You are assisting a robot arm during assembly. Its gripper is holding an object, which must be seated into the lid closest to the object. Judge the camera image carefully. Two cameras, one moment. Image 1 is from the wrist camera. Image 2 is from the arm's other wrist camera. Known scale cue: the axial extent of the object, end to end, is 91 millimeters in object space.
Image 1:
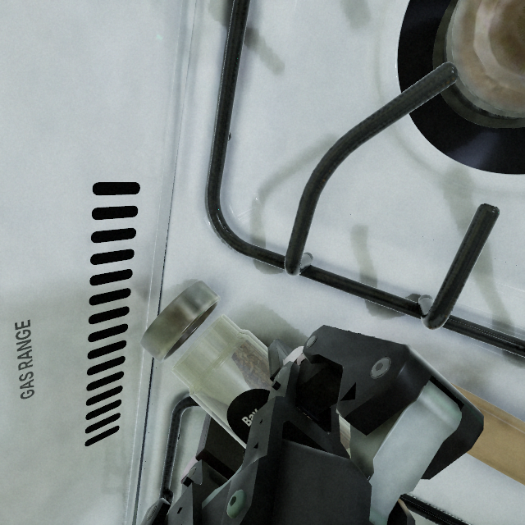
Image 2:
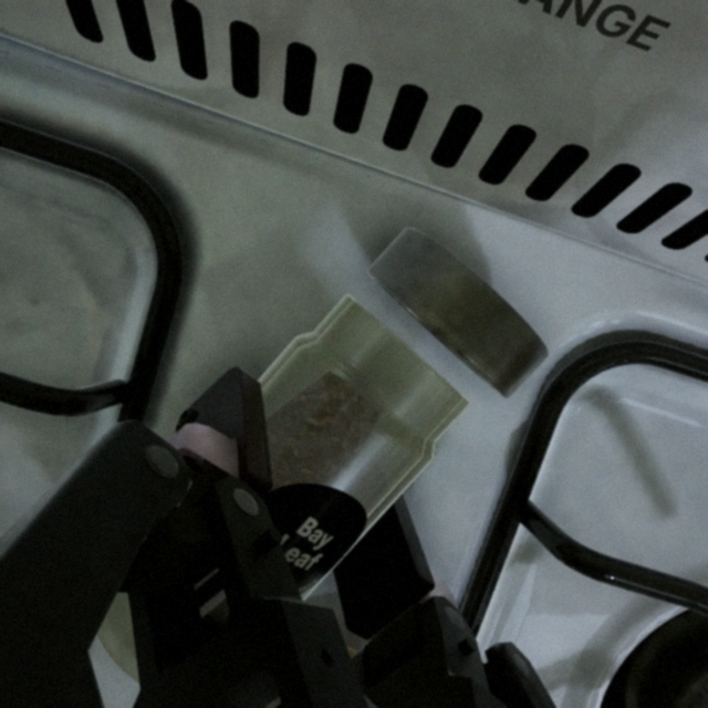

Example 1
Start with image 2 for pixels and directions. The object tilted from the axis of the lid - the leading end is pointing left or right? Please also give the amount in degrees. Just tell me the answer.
1° left
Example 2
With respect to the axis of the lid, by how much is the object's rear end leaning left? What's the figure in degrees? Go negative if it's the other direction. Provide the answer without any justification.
-1
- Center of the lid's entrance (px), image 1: [192, 329]
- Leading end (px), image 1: [198, 341]
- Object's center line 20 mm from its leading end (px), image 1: [227, 368]
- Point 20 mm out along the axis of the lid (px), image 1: [221, 356]
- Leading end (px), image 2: [408, 347]
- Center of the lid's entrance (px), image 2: [435, 335]
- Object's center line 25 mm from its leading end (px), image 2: [337, 427]
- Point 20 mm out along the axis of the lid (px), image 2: [376, 398]
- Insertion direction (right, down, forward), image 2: [0.67, -0.74, -0.09]
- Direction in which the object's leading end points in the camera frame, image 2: [0.66, -0.75, -0.08]
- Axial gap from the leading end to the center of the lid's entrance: 6.2 mm
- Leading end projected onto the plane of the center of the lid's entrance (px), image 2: [426, 327]
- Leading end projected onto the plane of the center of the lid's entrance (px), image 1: [189, 333]
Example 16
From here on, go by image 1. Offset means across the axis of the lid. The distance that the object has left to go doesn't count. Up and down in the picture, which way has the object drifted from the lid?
Down
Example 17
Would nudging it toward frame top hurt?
No
